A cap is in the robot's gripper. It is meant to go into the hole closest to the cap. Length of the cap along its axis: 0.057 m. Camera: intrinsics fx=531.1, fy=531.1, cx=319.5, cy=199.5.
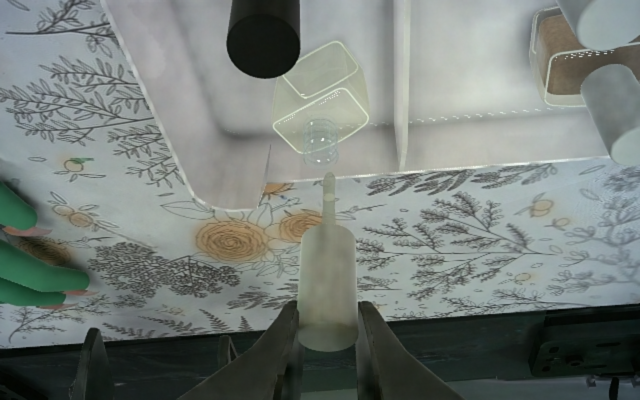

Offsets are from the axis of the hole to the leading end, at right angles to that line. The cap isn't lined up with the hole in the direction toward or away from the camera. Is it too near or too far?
Too far
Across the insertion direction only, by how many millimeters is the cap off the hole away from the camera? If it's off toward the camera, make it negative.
+2.7 mm
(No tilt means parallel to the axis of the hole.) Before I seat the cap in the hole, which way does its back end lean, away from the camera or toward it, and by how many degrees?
Toward the camera, by 4 degrees.
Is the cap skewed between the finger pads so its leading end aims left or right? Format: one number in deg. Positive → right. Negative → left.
0
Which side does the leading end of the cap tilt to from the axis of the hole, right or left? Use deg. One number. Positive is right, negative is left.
1
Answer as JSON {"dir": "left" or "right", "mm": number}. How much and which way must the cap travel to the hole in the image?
{"dir": "left", "mm": 2.7}
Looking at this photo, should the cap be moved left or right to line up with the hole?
It should be moved left.
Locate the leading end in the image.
(329, 174)
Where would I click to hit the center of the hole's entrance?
(320, 159)
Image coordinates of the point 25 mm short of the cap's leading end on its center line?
(328, 235)
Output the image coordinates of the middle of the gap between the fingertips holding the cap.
(327, 294)
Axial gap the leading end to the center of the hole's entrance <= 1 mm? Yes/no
no
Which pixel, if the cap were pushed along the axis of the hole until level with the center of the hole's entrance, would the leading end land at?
(329, 165)
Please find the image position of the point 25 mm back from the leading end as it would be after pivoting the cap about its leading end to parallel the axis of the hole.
(330, 238)
